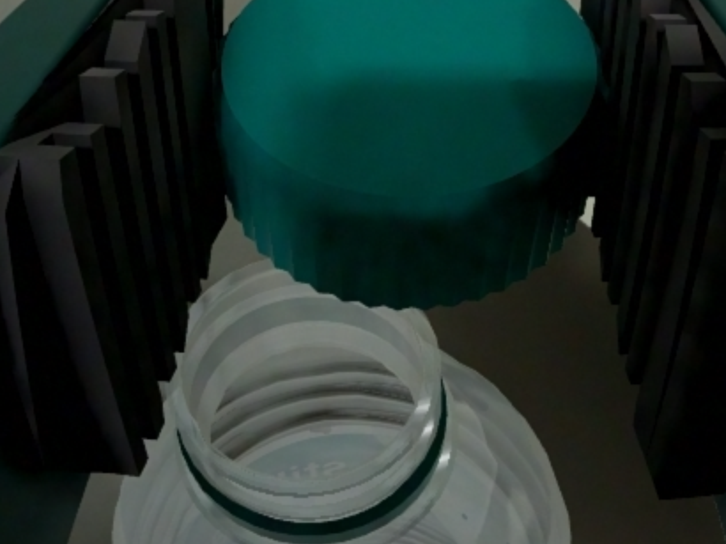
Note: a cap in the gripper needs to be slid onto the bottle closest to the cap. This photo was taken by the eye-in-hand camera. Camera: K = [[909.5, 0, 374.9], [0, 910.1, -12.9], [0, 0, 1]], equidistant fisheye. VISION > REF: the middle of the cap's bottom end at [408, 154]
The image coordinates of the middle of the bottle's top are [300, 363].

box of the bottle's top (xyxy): [163, 250, 440, 495]
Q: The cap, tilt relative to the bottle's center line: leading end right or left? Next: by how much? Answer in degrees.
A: left, 1°
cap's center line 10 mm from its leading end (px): [409, 69]
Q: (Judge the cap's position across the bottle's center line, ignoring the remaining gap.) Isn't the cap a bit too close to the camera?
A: No
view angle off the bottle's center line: 27°
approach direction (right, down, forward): [0.02, 0.76, 0.65]
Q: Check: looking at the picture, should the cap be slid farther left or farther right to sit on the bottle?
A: Farther left
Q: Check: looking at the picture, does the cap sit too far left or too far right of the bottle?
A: Too far right
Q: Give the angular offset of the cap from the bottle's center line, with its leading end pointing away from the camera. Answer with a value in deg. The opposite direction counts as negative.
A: -3
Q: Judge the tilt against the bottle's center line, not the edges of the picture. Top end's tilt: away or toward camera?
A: away
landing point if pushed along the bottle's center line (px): [407, 284]
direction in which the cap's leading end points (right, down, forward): [0.02, 0.79, 0.61]
